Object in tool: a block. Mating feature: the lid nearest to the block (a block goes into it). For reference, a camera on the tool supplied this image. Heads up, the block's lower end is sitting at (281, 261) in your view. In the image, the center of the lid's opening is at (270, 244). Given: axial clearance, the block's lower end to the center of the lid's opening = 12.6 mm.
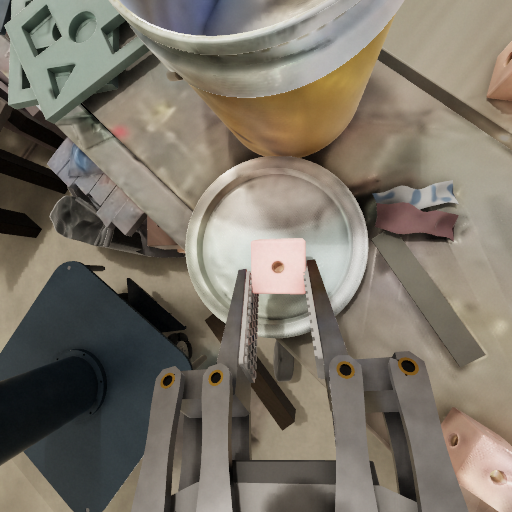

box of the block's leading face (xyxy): [258, 238, 304, 283]
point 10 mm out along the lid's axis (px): (268, 242)
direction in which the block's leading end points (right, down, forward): [0.16, -0.10, 0.98]
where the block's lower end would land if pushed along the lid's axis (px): (282, 261)
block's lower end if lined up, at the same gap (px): (267, 242)
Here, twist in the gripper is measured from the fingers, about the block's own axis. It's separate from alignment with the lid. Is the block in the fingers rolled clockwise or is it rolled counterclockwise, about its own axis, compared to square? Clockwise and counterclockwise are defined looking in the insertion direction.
clockwise
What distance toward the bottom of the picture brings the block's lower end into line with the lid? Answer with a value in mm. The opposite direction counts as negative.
-12.6
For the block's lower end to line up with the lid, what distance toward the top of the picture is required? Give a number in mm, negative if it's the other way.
12.6
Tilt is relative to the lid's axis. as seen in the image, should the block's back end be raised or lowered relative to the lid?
it should be raised.
